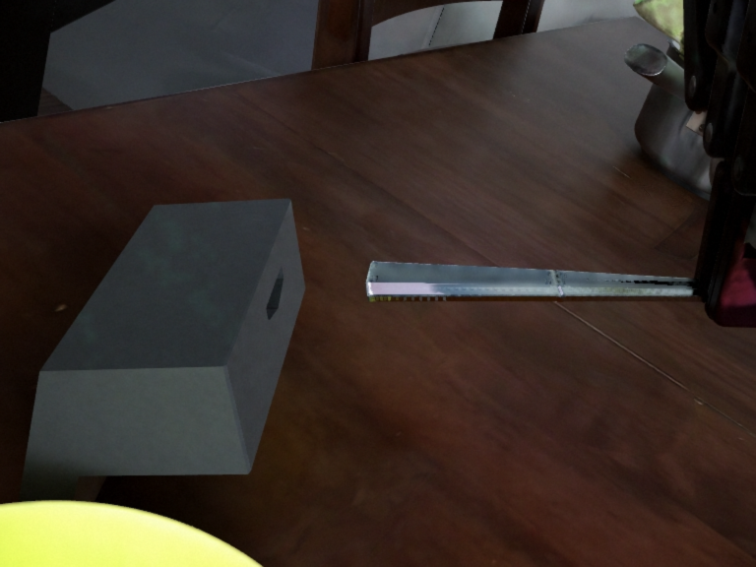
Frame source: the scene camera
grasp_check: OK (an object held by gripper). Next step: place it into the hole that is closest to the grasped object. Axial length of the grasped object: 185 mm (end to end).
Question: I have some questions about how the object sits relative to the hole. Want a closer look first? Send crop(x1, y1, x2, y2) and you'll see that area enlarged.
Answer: crop(170, 10, 630, 470)
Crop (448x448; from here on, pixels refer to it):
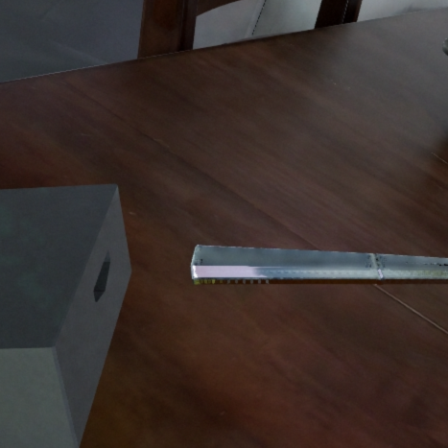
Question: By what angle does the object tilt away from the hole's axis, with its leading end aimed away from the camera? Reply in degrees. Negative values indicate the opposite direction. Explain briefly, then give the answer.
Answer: If it were straight, the object would be seen about 82° from end-on
It's seen about 87° from end-on
Its rear end leans 87 - 82 = 5° further from the camera, so its leading end points nearer to the camera
So: -5
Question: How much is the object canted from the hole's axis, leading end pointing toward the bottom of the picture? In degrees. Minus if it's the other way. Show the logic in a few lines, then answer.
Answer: Leading end at (190, 266)
50 mm back along its center line: (376, 268)
If it were straight, that would be at (378, 259)
The difference has a component of 9.2 px toward the bottom of the picture
At about 3.76 px/mm, that's 9.2 / 3.76 = 2.4 mm
Its rear end leans asin(2.4 / 50) = 3° that way, so its leading end points toward the top of the picture
So: -3
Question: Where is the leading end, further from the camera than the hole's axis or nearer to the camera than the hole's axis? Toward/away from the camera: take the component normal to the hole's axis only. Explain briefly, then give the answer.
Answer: Leading end at (190, 266), hole at (103, 279)
Gap along the axis ≈ 23.9 mm
Pushed straight in, it lands at (104, 269)
Its miss has a component of 1.8 px further from the camera
Scale that way ≈ 0.88 px/mm
Offset = 1.8 / 0.88 = 2.0 mm
So: further
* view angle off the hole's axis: 76°
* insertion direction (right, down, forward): [-0.99, 0.04, 0.12]
